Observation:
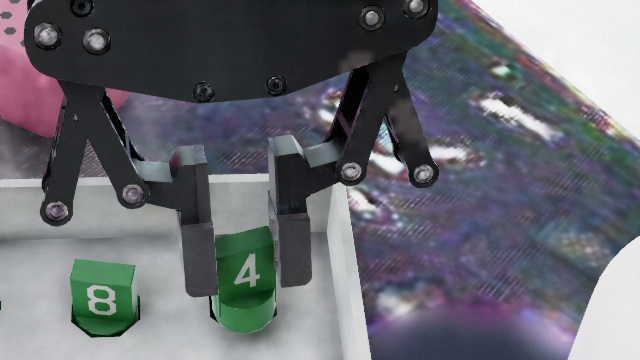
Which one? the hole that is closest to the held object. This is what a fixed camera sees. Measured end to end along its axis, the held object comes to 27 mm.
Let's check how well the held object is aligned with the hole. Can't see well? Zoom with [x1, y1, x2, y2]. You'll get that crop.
[190, 170, 380, 360]
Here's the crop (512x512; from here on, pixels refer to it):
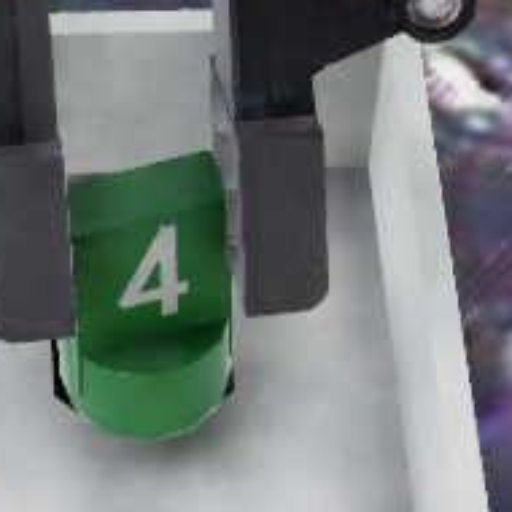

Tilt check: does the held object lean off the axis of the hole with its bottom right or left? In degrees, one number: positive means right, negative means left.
3

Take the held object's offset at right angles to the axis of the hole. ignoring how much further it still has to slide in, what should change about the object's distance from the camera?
make it farther

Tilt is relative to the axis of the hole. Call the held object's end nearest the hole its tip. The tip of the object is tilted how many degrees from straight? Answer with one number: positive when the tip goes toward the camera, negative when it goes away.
+5°
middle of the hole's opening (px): x=142, y=362
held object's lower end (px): x=146, y=386
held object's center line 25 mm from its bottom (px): x=141, y=207
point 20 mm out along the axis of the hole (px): x=149, y=238
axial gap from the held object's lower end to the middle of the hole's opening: 0.0033 m
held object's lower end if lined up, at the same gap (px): x=143, y=342
